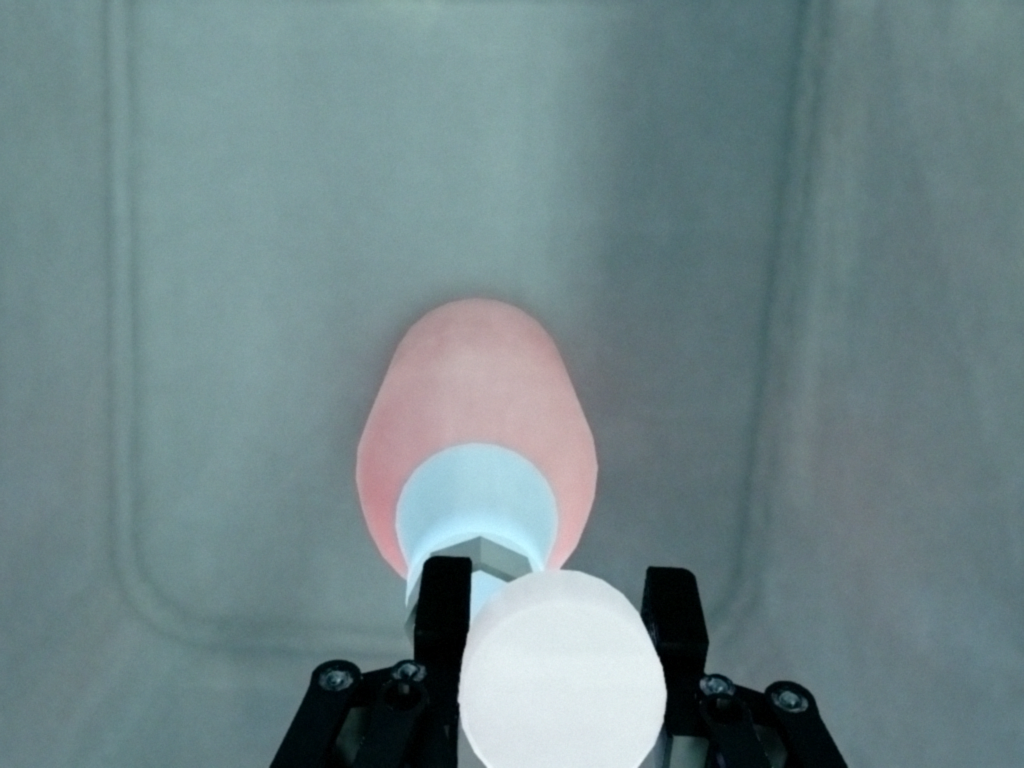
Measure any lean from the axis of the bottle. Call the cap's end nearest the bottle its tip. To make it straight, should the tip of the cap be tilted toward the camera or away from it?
The tip should be tilted 8° toward the camera.

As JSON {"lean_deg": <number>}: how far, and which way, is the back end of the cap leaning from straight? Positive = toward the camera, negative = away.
{"lean_deg": 8}

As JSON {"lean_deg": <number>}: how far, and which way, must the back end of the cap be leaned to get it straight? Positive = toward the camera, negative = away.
{"lean_deg": -8}

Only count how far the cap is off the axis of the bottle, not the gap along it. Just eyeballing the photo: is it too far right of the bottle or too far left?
It's too far right.

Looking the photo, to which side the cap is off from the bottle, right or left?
Right
